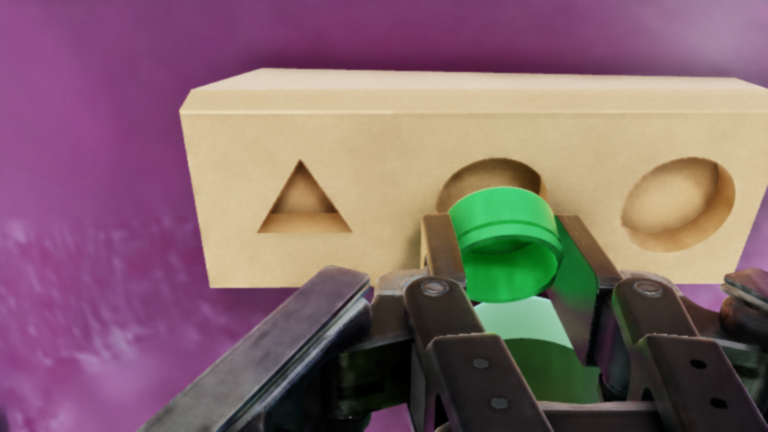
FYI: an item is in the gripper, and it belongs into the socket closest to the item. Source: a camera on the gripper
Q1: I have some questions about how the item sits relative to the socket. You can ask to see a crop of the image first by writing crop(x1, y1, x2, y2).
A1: crop(380, 90, 590, 300)
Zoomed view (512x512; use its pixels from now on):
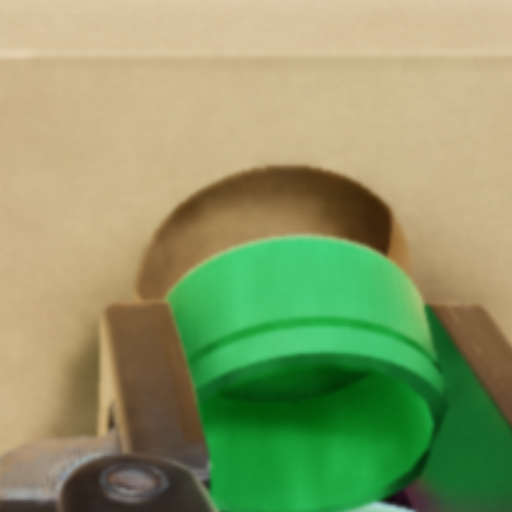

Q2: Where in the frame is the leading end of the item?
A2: (283,317)

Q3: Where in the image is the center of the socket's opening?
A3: (272,288)

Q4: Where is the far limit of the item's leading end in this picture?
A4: (310,391)

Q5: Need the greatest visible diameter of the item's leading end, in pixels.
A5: 267 px

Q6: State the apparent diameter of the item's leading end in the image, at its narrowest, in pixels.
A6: 165 px

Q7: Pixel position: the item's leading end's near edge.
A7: (253,233)

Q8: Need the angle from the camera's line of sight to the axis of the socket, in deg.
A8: 34°

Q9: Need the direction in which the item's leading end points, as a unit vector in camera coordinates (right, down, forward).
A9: [-0.01, -0.77, 0.64]

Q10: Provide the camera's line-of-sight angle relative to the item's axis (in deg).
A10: 51°

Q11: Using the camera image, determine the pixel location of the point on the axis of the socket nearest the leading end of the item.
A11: (281,317)

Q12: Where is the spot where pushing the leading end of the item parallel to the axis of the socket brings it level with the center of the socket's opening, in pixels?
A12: (274,288)

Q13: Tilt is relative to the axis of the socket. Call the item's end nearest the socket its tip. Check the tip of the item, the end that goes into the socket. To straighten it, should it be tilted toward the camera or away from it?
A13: Away from it

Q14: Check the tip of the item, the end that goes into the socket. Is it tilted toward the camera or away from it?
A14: Toward the camera

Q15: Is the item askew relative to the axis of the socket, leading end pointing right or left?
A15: right

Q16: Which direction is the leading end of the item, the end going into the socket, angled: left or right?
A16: right
